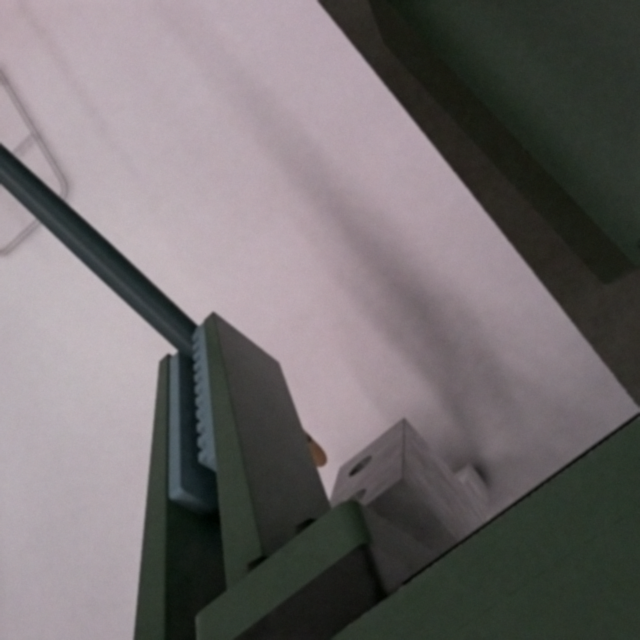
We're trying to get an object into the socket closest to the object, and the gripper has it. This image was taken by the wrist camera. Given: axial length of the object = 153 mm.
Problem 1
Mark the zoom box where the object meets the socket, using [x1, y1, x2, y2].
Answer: [290, 440, 390, 540]
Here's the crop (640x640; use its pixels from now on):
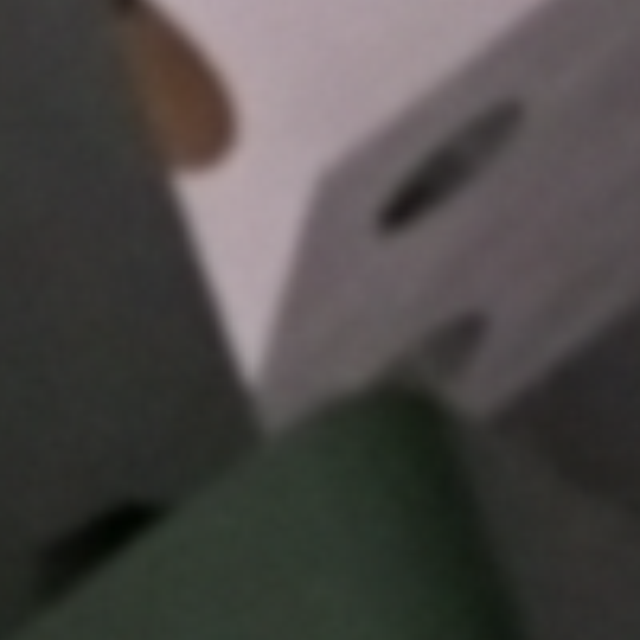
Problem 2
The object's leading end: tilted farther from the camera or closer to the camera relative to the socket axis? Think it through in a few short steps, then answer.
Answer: If it were straight, the object would be seen about 78° from end-on
It's seen about 64° from end-on
Its back end leans 78 - 64 = 14° closer to the camera, so its leading end points farther from the camera
Answer: Farther
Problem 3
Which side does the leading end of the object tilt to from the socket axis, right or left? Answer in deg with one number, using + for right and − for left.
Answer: 5
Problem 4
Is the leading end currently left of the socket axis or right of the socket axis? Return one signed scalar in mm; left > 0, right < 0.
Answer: -0.5
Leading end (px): (221,163)
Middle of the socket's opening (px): (402,391)
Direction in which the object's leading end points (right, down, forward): [0.67, 0.69, 0.26]
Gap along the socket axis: 12.2 mm
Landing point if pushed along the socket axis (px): (411,381)
